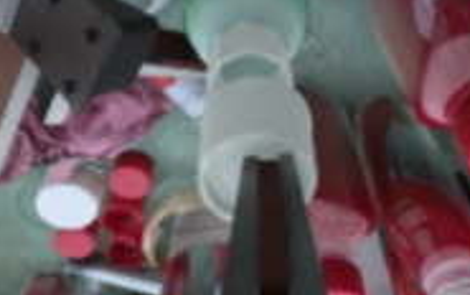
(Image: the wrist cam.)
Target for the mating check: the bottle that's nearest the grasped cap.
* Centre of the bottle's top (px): [250, 86]
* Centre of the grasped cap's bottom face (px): [256, 121]
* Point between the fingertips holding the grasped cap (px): [272, 197]
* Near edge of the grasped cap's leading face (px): [253, 73]
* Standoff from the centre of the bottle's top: 9.0 mm
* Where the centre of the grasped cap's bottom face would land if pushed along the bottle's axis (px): [255, 103]
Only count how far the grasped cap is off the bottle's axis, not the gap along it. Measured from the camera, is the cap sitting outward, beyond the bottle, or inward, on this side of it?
Outward
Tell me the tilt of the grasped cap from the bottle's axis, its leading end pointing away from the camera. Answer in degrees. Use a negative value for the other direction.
3
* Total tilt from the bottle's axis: 3°
